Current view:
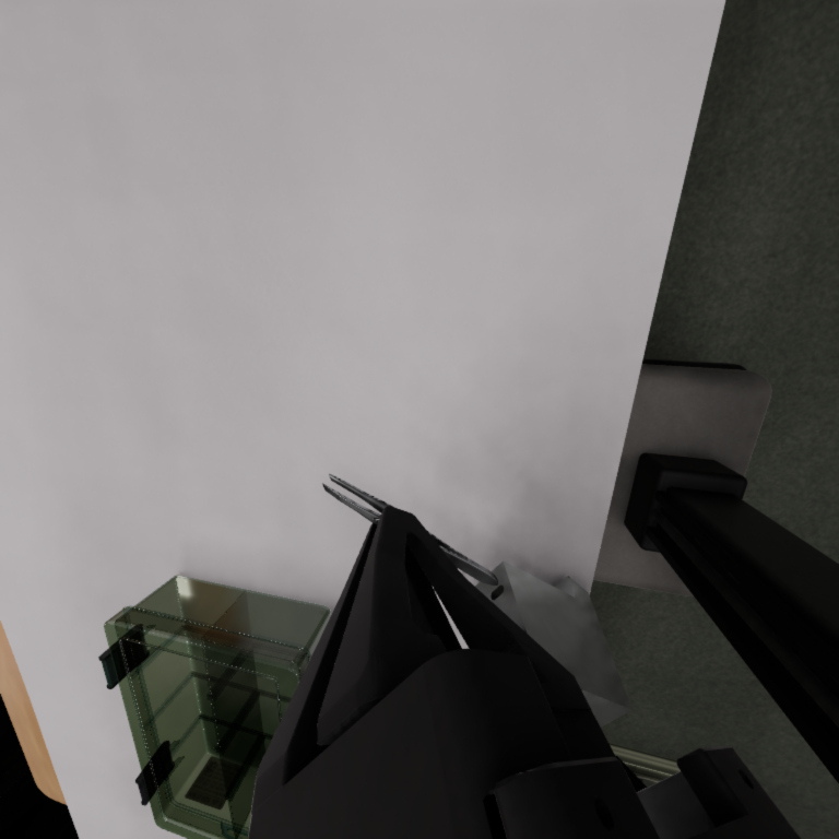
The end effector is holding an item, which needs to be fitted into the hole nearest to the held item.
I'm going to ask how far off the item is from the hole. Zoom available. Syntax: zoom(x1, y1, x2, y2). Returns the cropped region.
zoom(410, 530, 520, 640)
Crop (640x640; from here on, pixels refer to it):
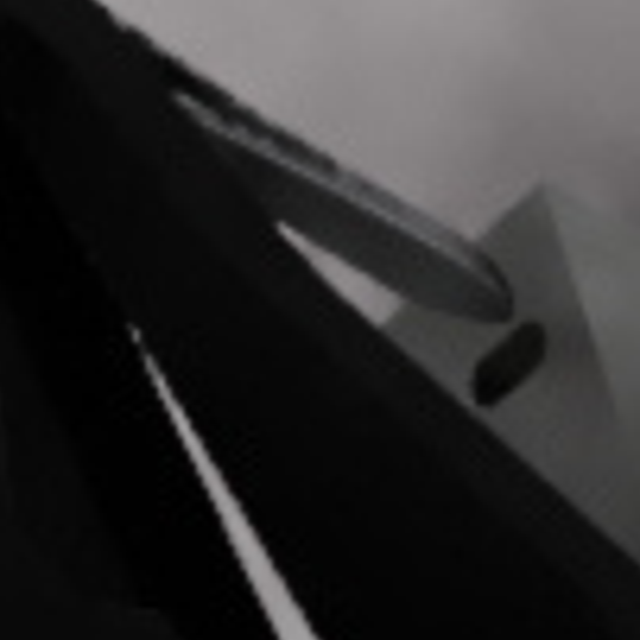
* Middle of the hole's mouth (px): [508, 364]
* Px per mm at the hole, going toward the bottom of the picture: 14.1
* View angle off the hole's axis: 49.6°
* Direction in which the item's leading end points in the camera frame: [0.82, 0.55, 0.16]
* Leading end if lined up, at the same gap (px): [498, 360]
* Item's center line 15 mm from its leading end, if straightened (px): [358, 239]
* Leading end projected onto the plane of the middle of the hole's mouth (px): [517, 316]

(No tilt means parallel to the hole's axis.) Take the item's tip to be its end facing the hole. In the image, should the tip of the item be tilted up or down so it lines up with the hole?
up

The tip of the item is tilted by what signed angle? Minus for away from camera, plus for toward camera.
+6.4°

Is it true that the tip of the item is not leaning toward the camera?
No

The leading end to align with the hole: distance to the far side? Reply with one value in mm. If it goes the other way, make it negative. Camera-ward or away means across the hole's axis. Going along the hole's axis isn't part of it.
-0.6
